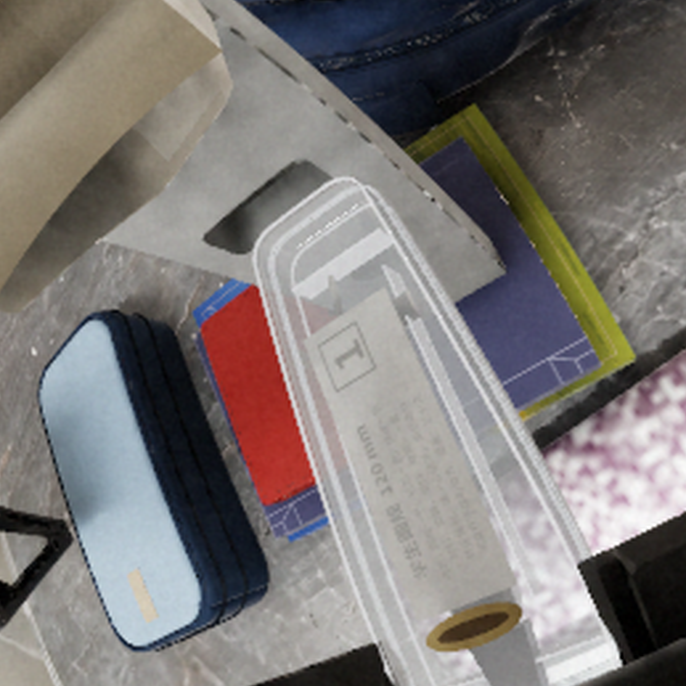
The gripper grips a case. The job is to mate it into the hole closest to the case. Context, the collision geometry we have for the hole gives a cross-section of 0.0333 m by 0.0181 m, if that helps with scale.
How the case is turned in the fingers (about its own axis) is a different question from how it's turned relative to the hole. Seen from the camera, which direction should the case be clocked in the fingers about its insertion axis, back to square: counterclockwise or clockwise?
clockwise

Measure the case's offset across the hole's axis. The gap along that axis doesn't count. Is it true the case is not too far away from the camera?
Yes

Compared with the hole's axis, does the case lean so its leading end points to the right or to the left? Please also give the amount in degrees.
1° right

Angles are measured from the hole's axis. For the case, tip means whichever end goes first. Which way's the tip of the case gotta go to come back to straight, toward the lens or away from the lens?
Toward

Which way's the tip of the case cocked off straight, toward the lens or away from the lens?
Away
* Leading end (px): (313, 213)
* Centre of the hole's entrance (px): (268, 210)
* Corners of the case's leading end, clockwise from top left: (249, 236), (342, 165), (377, 193), (290, 255)
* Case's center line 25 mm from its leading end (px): (352, 303)
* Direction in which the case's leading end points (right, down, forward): [-0.40, -0.90, 0.18]
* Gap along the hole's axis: 12 mm
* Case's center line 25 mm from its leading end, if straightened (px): (355, 305)
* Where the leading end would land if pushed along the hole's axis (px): (297, 176)
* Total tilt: 3°
